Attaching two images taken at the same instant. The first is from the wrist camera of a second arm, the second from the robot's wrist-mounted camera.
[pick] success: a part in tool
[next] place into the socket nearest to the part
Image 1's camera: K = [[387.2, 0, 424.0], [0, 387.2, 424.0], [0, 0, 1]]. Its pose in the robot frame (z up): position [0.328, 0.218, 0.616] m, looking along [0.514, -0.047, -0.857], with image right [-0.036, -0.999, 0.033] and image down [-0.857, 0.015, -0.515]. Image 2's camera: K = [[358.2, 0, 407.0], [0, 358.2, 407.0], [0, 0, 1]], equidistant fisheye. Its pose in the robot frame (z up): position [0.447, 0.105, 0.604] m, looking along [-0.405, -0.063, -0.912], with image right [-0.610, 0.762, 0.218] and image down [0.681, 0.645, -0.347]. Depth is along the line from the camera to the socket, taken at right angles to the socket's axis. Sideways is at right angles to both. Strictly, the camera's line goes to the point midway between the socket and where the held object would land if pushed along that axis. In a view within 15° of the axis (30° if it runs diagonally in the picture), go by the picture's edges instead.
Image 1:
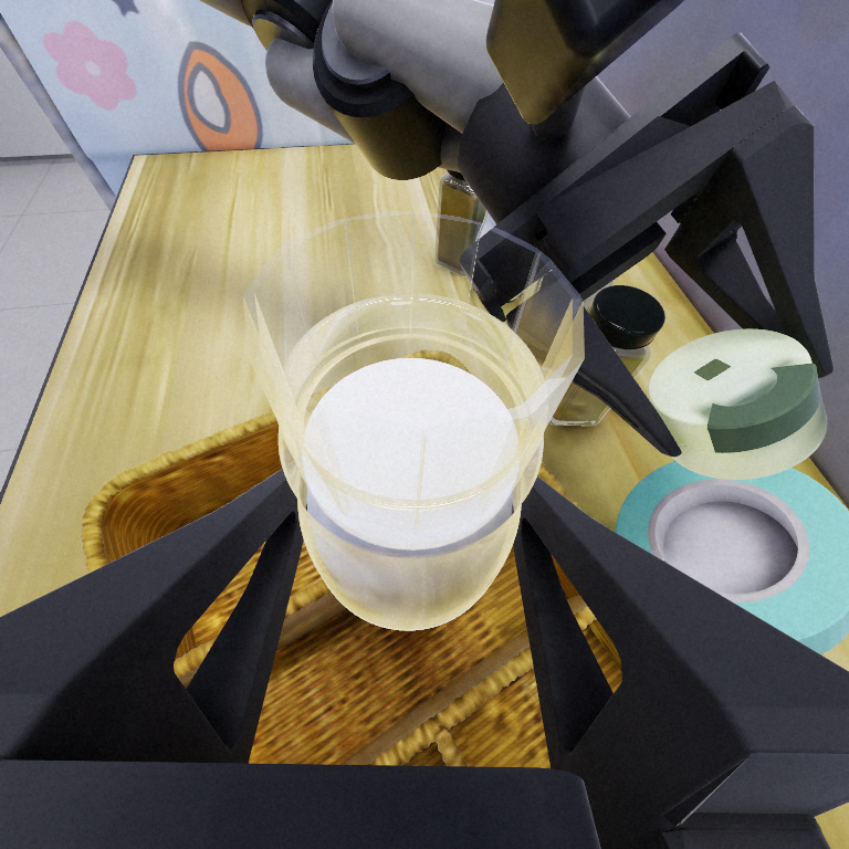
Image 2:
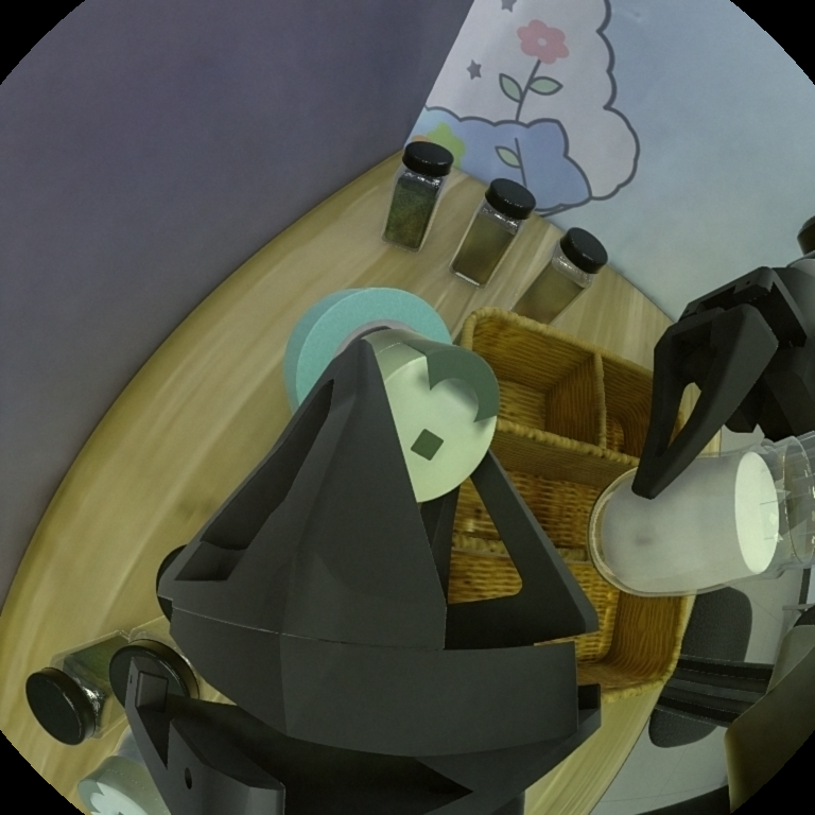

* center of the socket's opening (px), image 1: (719, 535)
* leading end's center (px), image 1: (734, 425)
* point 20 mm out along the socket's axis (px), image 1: (711, 515)
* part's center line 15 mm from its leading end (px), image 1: (727, 400)
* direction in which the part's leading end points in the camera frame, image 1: [0.59, 0.62, 0.52]
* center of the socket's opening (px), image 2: (383, 377)
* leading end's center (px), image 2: (391, 400)
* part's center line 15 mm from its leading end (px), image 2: (411, 416)
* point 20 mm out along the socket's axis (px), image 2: (402, 386)
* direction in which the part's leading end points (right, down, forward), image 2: [-0.45, -0.33, 0.83]
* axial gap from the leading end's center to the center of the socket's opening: 55.6 mm
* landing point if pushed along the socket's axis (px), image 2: (338, 369)
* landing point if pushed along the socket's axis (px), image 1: (751, 494)
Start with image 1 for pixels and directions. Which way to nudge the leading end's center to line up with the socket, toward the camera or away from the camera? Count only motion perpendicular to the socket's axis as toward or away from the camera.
toward
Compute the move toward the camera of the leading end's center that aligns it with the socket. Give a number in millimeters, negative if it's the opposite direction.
18.7
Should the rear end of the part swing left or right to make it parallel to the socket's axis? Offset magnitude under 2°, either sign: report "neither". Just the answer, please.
neither
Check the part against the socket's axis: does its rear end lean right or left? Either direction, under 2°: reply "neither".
neither
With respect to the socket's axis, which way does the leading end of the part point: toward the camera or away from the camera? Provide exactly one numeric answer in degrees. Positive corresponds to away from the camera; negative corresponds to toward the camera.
-3
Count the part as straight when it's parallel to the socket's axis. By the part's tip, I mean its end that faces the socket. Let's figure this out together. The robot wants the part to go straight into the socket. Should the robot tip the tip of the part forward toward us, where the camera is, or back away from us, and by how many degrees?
Back away from us, 3 degrees.
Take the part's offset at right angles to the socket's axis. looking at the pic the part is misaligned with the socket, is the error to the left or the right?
to the right
